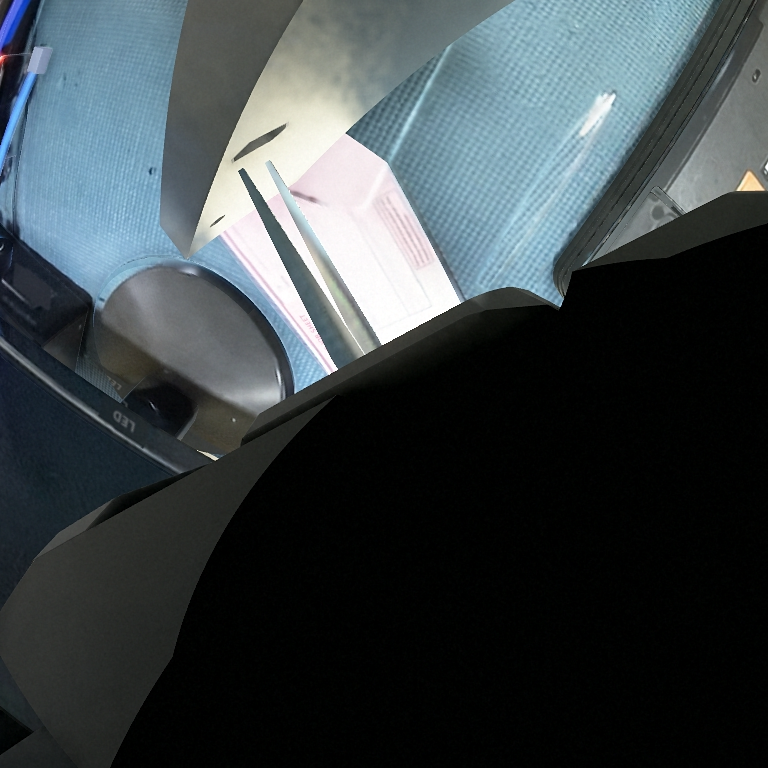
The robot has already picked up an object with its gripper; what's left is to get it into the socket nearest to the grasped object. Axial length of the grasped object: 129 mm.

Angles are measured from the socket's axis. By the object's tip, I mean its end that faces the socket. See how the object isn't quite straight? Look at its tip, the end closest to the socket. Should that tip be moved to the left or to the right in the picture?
Left
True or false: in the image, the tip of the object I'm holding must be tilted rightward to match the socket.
False
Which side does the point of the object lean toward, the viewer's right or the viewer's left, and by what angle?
The viewer's right, 6°
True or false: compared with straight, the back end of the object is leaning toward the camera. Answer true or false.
true
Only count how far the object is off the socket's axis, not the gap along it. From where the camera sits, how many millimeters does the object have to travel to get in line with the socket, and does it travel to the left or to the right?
4.6 mm, to the right
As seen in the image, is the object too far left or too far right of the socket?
Too far left
